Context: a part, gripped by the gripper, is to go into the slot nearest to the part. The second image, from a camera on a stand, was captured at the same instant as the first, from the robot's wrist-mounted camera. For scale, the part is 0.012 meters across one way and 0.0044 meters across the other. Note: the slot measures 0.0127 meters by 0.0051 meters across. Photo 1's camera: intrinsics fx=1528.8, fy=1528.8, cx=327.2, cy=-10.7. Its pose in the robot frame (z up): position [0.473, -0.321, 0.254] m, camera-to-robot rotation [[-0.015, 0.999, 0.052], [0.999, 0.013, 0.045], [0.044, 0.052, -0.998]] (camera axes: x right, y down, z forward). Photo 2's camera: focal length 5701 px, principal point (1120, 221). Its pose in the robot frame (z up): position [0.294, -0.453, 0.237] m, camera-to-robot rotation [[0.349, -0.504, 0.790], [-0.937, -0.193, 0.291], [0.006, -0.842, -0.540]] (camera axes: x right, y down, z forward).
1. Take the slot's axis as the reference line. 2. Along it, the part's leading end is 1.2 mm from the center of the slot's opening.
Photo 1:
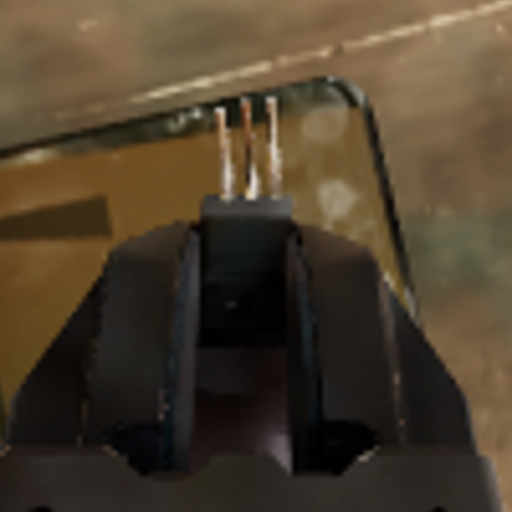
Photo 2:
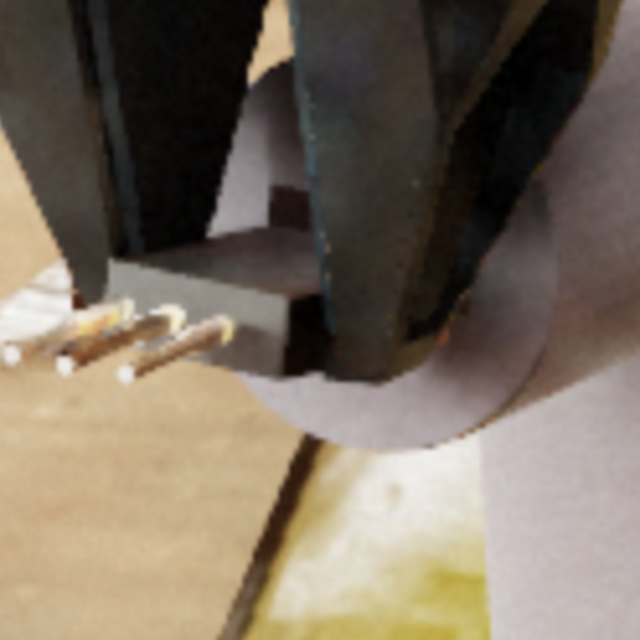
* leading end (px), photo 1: (237, 319)
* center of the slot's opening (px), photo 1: (238, 334)
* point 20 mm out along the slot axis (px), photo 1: (239, 195)
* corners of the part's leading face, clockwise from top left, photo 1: (190, 306), (284, 308), (284, 331), (189, 329)
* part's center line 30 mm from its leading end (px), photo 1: (245, 113)
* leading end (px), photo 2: (359, 282)
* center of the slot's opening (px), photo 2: (369, 250)
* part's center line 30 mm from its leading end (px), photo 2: (78, 355)
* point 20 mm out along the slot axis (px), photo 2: (195, 318)
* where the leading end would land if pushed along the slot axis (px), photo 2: (368, 279)
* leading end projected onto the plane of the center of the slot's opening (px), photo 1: (237, 326)

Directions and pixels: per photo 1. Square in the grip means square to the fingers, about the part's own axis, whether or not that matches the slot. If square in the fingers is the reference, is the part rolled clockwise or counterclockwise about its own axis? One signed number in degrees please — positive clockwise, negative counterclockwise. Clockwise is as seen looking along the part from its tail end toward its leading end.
0

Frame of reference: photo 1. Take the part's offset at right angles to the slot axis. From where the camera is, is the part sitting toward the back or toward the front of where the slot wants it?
back

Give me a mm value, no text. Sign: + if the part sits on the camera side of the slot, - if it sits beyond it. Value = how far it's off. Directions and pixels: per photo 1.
-1.6

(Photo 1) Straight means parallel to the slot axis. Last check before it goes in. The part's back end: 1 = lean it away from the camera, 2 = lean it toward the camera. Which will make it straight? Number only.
1

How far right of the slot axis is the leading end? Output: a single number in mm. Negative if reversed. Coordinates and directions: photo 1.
-0.1

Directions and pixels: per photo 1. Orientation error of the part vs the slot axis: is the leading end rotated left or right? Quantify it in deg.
left, 1 degree

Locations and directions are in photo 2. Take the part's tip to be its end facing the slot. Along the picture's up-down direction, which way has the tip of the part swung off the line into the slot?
Downward

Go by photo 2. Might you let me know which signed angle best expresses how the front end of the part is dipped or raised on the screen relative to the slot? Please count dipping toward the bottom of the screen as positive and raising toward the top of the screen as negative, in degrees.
+4°
